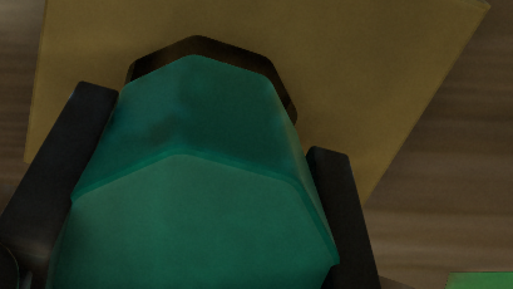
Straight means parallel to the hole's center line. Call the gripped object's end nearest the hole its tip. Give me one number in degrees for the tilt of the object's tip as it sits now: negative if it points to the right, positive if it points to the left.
+2.8°
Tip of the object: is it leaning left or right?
Left.
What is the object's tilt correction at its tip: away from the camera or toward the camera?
The tip needs 8.4° toward the camera.
